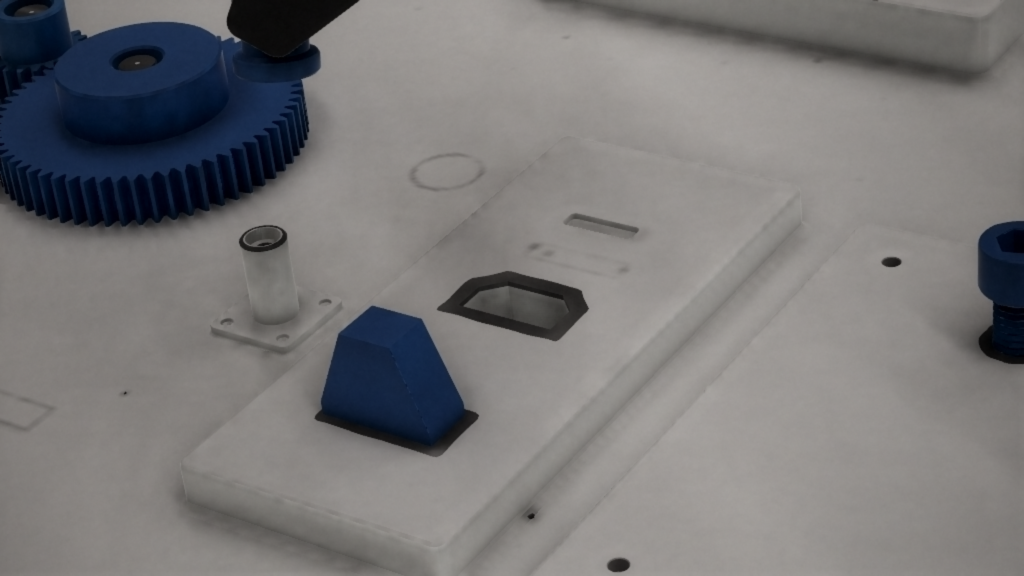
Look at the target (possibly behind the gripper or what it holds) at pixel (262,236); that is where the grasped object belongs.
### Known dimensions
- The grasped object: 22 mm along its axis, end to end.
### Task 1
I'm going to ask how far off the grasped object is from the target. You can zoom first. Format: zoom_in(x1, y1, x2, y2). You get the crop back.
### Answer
zoom_in(110, 0, 440, 330)
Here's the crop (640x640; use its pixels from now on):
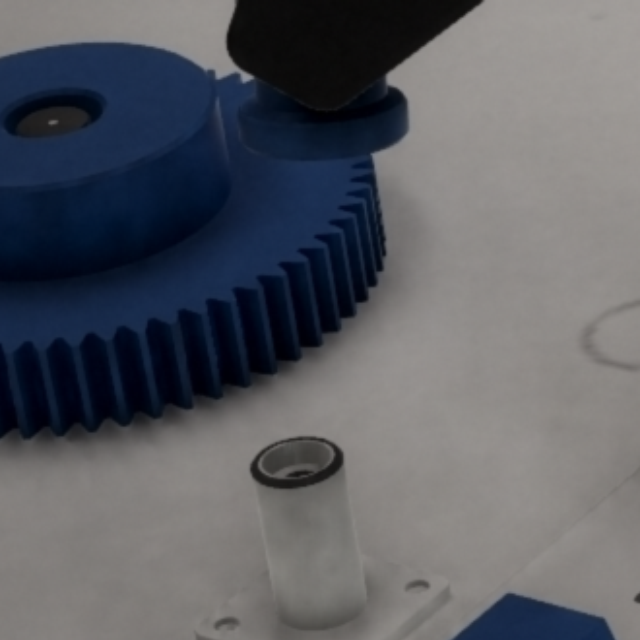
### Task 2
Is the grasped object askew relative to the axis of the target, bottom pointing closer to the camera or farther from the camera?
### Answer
closer
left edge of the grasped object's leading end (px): [239, 144]
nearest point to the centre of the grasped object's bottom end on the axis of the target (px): [243, 167]
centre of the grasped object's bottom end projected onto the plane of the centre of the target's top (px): [374, 429]
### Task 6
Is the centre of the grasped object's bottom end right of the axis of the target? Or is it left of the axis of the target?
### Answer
right
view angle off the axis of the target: 61°
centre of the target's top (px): [296, 458]
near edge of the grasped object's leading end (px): [331, 161]
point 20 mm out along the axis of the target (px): [260, 261]
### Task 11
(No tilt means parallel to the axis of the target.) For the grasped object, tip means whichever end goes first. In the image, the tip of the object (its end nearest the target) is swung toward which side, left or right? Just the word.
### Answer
left
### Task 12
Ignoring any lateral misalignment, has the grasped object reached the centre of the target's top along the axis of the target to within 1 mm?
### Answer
no
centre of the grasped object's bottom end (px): [324, 138]
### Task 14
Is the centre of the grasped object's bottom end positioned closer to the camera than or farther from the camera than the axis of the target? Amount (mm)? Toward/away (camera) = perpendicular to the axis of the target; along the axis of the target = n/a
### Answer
farther, 2.9 mm
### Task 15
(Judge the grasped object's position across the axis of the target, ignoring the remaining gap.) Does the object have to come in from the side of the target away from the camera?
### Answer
Yes
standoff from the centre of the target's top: 29.2 mm
